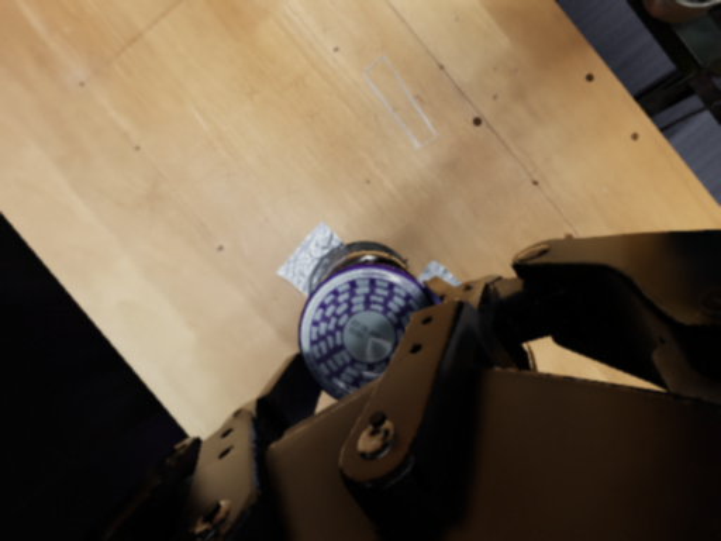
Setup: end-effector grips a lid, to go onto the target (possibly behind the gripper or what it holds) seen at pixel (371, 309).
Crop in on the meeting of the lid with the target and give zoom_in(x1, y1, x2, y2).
zoom_in(220, 160, 490, 430)
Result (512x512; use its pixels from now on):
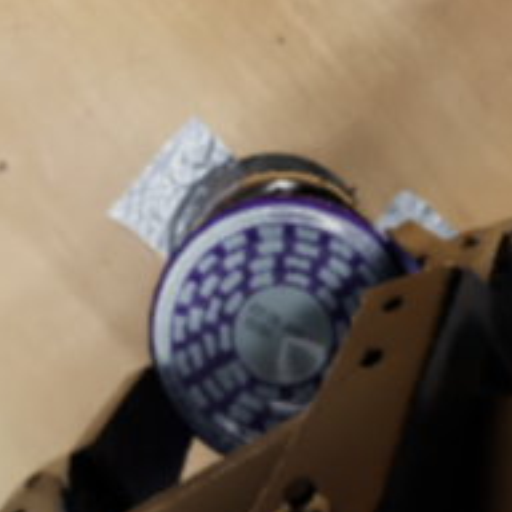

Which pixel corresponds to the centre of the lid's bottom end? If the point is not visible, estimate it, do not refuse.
[284, 327]

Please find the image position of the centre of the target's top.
[287, 283]

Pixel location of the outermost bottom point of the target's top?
[287, 387]

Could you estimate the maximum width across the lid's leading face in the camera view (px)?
268 px

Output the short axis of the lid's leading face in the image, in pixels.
260 px

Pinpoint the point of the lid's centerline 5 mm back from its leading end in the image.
[283, 332]

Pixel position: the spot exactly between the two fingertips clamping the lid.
[288, 326]

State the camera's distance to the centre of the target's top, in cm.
15.2 cm

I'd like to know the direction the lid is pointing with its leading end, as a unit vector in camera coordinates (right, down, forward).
[0.09, -0.02, 1.00]

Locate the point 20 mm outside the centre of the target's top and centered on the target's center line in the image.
[292, 294]

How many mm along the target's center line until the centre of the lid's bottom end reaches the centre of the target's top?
Hard to tell when looking along the axis: about 11 to 27 mm. A side view would settle it.

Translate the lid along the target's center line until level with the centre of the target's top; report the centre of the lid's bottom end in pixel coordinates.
[280, 311]

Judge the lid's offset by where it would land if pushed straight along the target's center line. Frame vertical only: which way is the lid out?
Toward the bottom

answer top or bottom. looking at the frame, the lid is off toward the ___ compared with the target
bottom
